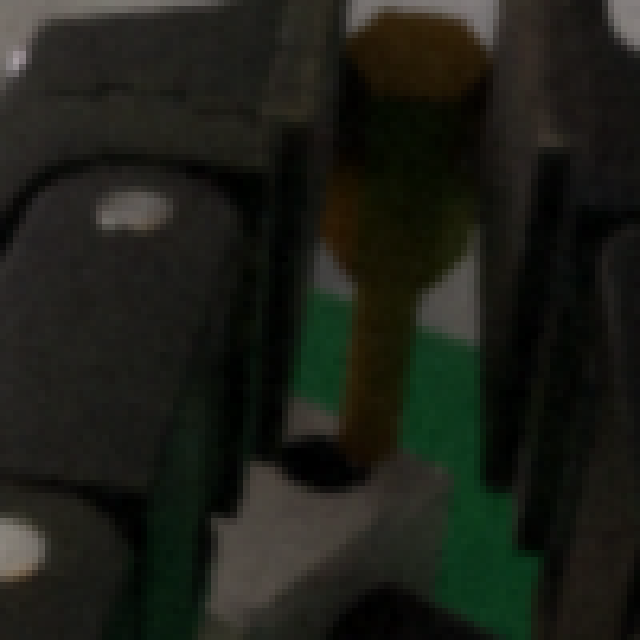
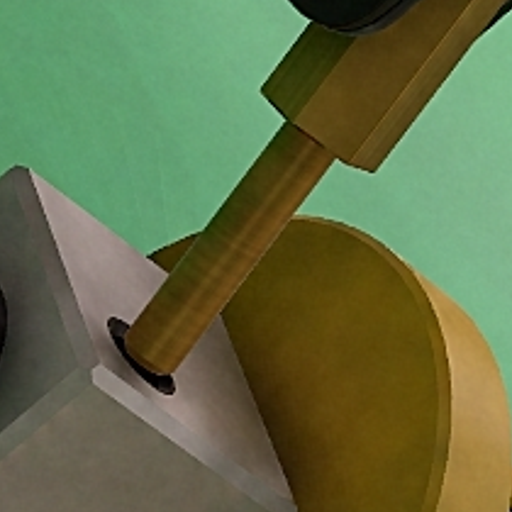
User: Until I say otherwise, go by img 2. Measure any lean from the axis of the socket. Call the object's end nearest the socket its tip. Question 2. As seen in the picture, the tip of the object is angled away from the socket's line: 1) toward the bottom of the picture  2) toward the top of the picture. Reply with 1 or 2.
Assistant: 1

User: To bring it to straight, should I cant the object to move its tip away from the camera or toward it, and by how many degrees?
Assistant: Tip away from the camera, 5°

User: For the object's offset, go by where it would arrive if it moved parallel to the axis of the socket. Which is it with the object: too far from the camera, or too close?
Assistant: Too close to the camera, 3.6 mm.

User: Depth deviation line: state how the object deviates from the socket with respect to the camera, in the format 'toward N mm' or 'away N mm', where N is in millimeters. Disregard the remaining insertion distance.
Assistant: toward 3.6 mm
